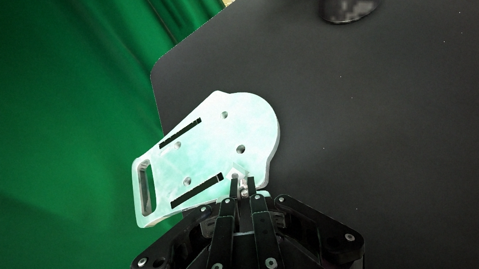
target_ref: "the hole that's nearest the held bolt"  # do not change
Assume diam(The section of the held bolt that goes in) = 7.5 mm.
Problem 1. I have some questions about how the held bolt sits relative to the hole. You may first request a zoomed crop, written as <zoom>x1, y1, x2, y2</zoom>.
<zoom>200, 140, 300, 240</zoom>
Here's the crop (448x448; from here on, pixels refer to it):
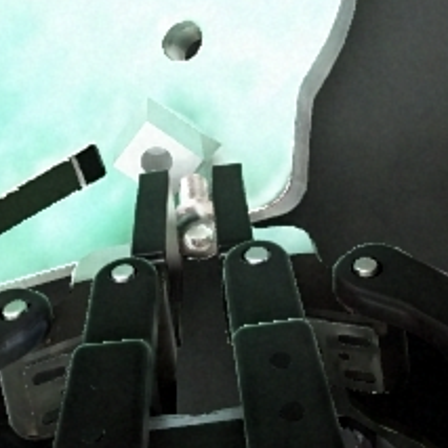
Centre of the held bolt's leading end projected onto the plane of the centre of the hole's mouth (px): (193, 186)

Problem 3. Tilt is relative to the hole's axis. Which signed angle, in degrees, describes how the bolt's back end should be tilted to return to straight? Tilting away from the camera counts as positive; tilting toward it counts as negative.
-3°
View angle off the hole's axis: 23°

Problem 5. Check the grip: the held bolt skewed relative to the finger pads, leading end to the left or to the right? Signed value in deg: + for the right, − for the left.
-2
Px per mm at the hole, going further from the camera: 3.7
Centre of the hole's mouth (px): (156, 161)
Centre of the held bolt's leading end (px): (193, 187)
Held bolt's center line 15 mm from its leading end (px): (196, 217)

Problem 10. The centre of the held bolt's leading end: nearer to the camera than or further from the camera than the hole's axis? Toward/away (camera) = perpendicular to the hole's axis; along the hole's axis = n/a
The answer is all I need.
Further

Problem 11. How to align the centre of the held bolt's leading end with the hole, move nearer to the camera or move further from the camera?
Nearer
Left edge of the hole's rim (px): (140, 162)
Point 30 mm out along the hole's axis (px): (156, 217)
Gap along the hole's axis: 1 mm
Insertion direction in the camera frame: [-0.03, -0.16, 0.99]
